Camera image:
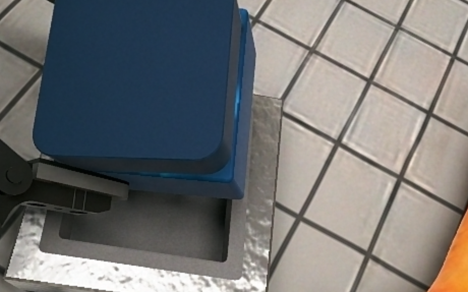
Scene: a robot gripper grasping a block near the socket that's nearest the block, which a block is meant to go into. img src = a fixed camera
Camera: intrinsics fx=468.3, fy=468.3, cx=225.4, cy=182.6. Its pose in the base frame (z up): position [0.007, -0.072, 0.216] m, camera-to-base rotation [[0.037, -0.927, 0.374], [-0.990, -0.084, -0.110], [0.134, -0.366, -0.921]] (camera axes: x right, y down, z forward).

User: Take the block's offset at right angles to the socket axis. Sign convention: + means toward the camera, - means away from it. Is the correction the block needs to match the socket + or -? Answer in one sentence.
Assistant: The correction is +.

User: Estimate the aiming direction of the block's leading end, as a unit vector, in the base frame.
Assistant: [0.16, -0.28, -0.95]

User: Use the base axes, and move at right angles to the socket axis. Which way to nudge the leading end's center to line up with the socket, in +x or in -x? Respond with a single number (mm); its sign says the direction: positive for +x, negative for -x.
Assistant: -19

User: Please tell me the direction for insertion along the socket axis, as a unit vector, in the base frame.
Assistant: [0.00, 0.00, -1.00]

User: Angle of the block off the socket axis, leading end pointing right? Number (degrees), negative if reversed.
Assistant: +17

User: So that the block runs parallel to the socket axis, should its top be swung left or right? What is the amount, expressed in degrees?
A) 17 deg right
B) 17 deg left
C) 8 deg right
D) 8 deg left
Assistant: A

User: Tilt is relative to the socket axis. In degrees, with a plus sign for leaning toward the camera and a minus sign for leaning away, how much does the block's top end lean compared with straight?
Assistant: +9°

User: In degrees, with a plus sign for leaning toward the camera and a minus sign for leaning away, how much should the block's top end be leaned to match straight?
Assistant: -9°

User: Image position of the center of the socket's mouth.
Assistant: (154, 172)

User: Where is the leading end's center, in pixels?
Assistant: (173, 116)

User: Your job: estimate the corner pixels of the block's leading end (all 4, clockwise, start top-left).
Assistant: (111, 43), (261, 48), (243, 200), (83, 185)

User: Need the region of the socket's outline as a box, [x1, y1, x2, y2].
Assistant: [50, 90, 243, 262]

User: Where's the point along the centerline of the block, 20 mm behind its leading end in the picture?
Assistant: (159, 97)

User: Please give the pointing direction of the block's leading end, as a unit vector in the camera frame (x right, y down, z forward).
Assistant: [0.16, 0.22, 0.96]

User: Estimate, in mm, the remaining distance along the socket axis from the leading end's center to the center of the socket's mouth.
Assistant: 15 mm

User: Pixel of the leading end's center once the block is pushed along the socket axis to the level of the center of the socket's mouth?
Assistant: (172, 133)

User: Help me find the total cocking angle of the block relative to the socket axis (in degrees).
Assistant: 19
